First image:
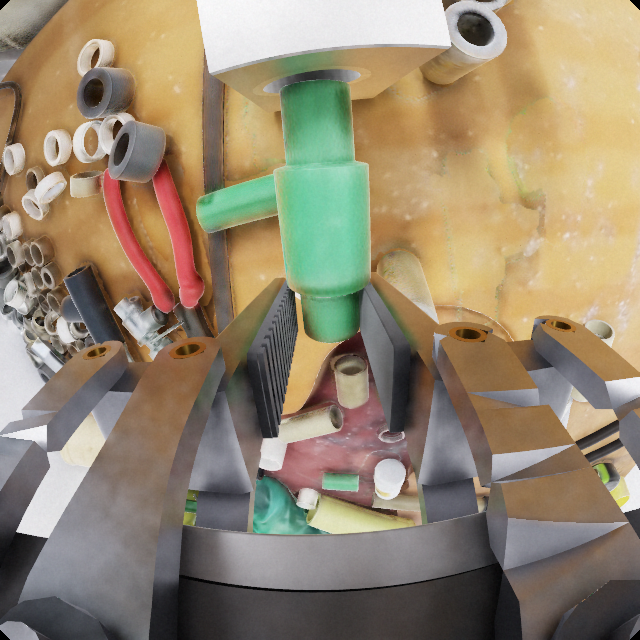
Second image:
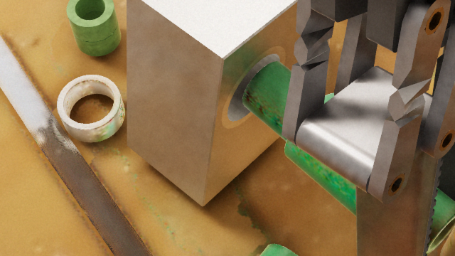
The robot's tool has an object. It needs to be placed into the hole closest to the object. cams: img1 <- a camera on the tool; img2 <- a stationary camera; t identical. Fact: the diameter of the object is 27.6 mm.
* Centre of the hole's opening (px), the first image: (311, 81)
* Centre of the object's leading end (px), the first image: (314, 86)
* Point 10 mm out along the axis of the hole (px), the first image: (317, 112)
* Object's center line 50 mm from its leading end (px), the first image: (326, 247)
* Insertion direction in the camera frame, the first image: [-0.16, -0.83, -0.53]
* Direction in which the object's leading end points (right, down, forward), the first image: [-0.07, -0.85, -0.52]
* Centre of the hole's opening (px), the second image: (254, 88)
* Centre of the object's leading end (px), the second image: (262, 83)
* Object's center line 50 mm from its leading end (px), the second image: (369, 172)
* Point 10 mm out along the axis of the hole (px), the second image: (275, 103)
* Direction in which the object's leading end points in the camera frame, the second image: [-0.69, -0.60, 0.40]
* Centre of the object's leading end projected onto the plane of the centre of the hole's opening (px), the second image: (256, 79)
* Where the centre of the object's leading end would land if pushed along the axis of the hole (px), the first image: (313, 78)

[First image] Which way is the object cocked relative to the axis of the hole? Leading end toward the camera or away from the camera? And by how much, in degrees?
Away, 1°

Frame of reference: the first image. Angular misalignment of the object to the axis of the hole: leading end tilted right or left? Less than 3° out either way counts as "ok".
Right

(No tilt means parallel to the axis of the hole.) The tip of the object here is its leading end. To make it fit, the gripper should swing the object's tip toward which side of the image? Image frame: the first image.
Left

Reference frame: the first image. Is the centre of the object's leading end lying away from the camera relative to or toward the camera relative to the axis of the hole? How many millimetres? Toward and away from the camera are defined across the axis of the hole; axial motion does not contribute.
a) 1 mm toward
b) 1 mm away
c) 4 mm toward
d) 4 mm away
c

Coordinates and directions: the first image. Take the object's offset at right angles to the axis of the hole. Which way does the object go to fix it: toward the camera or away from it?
Away from the camera, 4 mm.

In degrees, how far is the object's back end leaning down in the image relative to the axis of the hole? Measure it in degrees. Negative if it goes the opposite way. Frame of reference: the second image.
3

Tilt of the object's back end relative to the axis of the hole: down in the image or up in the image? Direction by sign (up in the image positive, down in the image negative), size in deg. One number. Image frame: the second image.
-3
